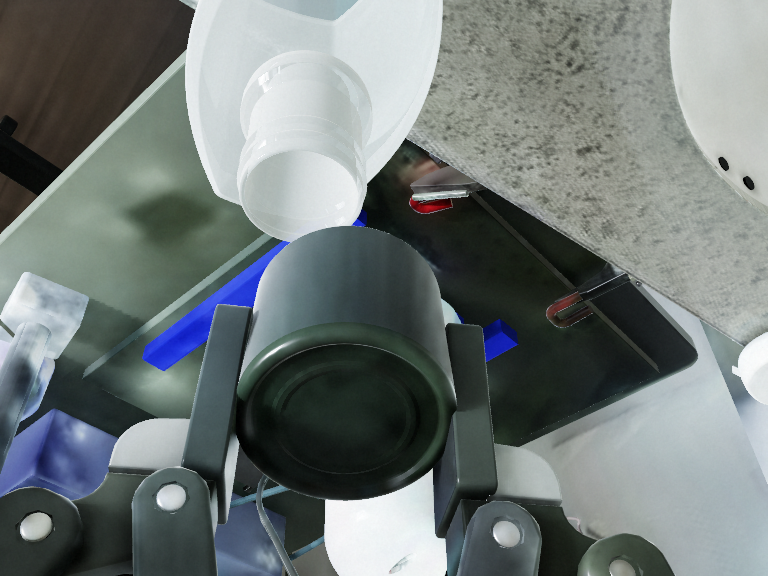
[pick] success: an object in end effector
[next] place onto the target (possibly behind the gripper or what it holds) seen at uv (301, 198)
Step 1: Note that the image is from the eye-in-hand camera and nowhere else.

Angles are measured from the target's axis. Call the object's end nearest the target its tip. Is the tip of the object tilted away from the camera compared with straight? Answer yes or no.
yes

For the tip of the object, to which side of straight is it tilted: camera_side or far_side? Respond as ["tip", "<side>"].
["tip", "far_side"]

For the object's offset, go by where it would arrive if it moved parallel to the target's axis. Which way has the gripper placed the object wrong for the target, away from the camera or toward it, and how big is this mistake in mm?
Toward the camera, 9.6 mm.

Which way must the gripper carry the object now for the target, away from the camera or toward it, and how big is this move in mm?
Away from the camera, 9.6 mm.

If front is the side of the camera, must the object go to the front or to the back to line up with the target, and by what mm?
To the back, 9.6 mm.

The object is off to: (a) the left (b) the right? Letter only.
b
